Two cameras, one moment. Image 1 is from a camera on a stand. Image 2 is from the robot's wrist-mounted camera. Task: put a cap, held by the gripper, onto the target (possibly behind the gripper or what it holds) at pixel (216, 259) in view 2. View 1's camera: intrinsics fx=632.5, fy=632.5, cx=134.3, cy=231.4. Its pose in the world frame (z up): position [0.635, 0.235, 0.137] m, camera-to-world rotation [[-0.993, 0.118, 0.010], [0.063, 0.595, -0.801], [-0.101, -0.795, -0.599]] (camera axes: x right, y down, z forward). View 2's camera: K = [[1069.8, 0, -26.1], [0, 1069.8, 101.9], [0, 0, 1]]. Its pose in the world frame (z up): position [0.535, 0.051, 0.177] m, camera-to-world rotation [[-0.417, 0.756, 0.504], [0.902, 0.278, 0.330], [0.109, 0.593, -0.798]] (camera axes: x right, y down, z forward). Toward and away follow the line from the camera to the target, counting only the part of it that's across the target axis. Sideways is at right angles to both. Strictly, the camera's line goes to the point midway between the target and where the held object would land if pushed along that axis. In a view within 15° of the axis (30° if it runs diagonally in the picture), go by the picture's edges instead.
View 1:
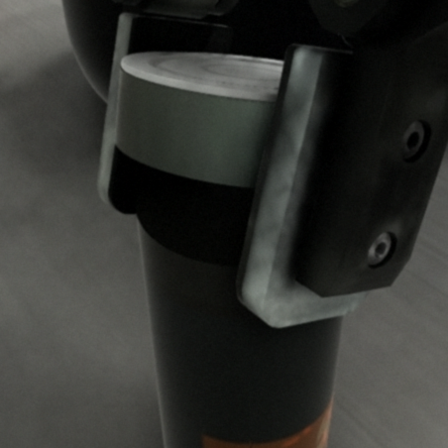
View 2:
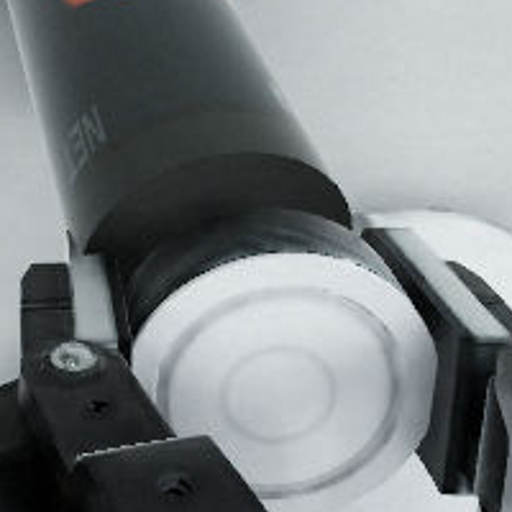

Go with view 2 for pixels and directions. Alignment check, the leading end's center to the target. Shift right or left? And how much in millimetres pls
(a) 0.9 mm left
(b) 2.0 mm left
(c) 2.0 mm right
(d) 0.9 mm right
a
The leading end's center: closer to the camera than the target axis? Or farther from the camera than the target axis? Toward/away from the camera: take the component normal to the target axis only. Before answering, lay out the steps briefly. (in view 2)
View 2: leading end at (256, 340), target at (216, 259)
View 1: leading end at (235, 149), target at (243, 195)
Let g be the gap along the axis, d the offset away from view 2's camera, and s the offset to the right in view 2
s ≈ 0.9 mm
In view 2 it looks 12.0 mm out along the axis: 0.75 g + 0.66 d = 12.0
In view 1 it looks 7.6 mm out along the axis: 0.83 g - 0.48 d - 0.28 s = 7.6
Solving: g = 12.1 mm, d = 4.5 mm
So: Farther
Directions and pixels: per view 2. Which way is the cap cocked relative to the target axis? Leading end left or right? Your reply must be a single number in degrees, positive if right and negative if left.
0
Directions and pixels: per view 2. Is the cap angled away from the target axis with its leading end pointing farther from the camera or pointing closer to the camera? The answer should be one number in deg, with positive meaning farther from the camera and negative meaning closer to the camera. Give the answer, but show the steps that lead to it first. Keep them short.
If it were straight, the cap would be seen about 53° from end-on
It's seen about 35° from end-on
Its tail end leans 53 - 35 = 18° closer to the camera, so its leading end points farther from the camera
So: 18
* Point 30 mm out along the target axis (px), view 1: (244, 34)
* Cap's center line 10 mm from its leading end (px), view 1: (244, 89)
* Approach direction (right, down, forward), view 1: [0.10, 0.79, 0.60]
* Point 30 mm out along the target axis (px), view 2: (287, 434)
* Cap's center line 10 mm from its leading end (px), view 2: (273, 382)
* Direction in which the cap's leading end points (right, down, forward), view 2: [0.02, -0.34, 0.94]
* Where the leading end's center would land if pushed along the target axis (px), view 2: (229, 276)
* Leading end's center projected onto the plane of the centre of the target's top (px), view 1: (235, 209)
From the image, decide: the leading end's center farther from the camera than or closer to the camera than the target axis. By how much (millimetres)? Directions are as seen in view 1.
Closer, 4.2 mm
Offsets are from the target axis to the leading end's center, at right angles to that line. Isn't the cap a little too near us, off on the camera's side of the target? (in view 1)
Yes
